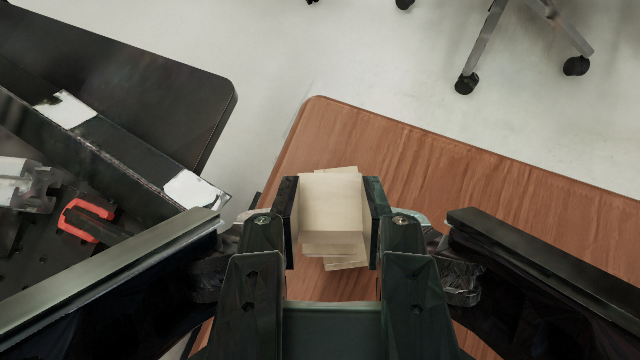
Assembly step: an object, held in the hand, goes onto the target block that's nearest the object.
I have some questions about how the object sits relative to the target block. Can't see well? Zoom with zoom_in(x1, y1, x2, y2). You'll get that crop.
zoom_in(280, 160, 390, 270)
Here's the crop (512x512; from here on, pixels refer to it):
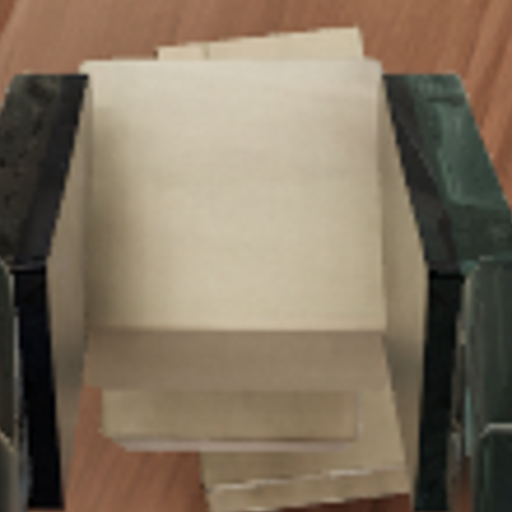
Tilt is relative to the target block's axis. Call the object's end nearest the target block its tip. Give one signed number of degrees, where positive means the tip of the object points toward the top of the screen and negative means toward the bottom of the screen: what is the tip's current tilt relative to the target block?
-18.4
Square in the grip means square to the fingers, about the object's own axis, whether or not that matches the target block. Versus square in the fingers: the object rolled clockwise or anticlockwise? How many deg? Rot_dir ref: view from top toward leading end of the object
0.8° anticlockwise
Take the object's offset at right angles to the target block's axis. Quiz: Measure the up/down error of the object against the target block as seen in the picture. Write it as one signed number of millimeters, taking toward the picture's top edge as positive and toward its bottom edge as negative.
+1.7 mm
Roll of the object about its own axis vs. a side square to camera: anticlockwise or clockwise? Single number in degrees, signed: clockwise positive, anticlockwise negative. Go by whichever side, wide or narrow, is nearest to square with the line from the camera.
-1.0
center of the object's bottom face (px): [232, 256]
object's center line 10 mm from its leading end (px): [232, 206]
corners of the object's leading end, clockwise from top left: [89, 135], [371, 132], [391, 391], [77, 393]
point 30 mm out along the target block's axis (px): [234, 258]
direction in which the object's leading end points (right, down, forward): [0.02, 0.56, 0.83]
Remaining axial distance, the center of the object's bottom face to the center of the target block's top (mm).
Can't tell exactly when looking along the axis: about 15 to 33 mm. A side view would settle it.
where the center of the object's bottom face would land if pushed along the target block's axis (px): [230, 287]
